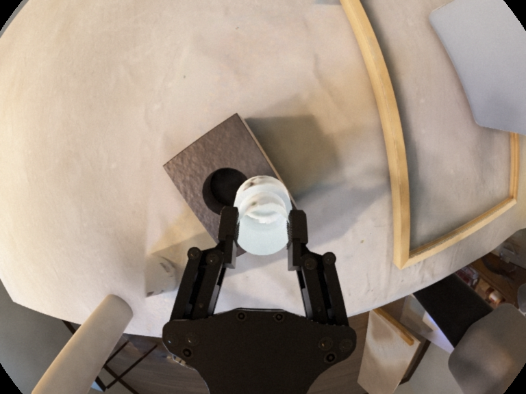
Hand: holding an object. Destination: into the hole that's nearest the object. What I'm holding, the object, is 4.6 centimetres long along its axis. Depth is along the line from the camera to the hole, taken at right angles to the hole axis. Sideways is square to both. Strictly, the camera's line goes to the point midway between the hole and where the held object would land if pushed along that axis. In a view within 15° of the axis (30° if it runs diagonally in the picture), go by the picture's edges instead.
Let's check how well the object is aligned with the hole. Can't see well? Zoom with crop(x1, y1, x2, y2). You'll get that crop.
crop(170, 100, 370, 300)
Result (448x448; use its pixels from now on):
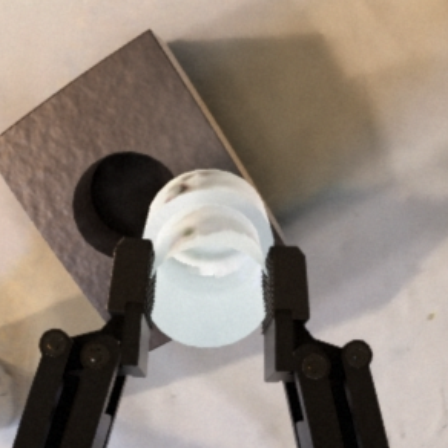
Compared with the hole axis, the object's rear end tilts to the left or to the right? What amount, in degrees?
Right, 4°
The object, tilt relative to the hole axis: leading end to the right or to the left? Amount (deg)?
Left, 4°
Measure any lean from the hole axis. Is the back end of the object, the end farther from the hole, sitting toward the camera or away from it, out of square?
Away from it
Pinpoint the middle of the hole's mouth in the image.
(126, 207)
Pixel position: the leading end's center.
(206, 222)
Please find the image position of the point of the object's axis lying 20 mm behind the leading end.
(206, 251)
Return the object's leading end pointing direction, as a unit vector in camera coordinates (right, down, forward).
[0.00, -0.41, 0.91]
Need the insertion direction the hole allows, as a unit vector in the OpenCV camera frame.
[0.01, -0.27, 0.96]
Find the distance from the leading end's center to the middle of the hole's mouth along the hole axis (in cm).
1.05 cm
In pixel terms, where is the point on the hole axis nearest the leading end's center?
(121, 215)
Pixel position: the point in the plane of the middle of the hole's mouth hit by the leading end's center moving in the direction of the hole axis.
(207, 213)
